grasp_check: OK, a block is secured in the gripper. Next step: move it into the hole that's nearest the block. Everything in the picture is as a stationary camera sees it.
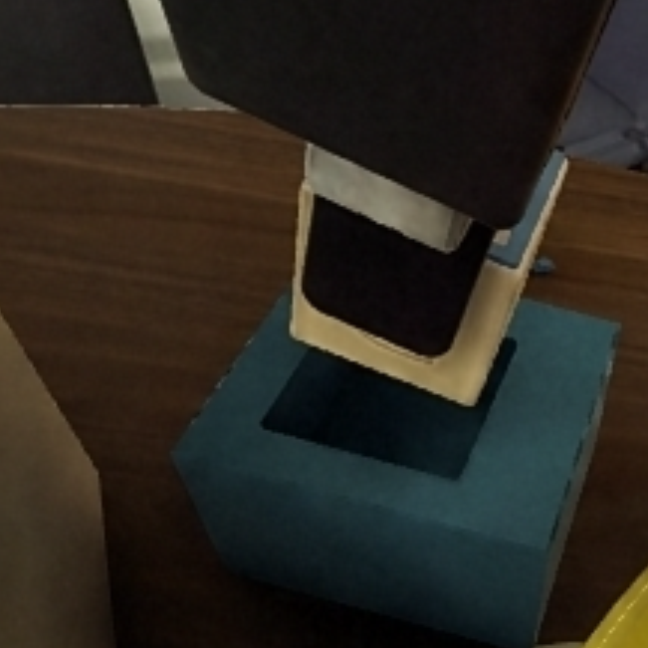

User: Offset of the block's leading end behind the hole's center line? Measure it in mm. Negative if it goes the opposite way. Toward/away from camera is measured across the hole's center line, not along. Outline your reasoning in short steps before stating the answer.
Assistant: Lower end at (414, 313), hole at (397, 381)
Gap along the axis ≈ 9.5 mm
Pushed straight in, it lands at (417, 353)
Its miss has a component of 26.8 px away from the viewer
Scale that way ≈ 4.23 px/mm
Offset = 26.8 / 4.23 = 6.3 mm
Answer: 6.3
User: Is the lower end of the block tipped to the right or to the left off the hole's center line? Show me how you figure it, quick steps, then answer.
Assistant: Lower end at (414, 313)
10 mm back along its center line: (424, 270)
If it were straight, that would be at (411, 266)
The difference has a component of 13.0 px to the right
At about 6.45 px/mm, that's 13.0 / 6.45 = 2.0 mm
Its top leans asin(2.0 / 10) = 12° that way, so its lower end points to the left
Answer: left
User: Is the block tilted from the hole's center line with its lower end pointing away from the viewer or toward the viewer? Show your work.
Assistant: Lower end at (414, 313)
10 mm back along its center line: (424, 270)
If it were straight, that would be at (411, 266)
The difference has a component of 2.8 px toward the viewer
At about 4.25 px/mm, that's 2.8 / 4.25 = 0.7 mm
Its top leans asin(0.7 / 10) = 4° that way, so its lower end points away from the viewer
Answer: away
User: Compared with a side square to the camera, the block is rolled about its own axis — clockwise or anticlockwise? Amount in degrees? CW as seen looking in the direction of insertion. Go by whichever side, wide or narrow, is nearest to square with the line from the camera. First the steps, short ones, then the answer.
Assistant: Across its lower end, its midline runs from (326, 277) to (499, 348)
Square to the camera, that would run from (321, 287) to (502, 338)
So it's rolled about 9° clockwise
Answer: clockwise, 9 deg
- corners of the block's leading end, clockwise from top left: (360, 224), (521, 292), (474, 411), (288, 338)
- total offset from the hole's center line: 7.3 mm
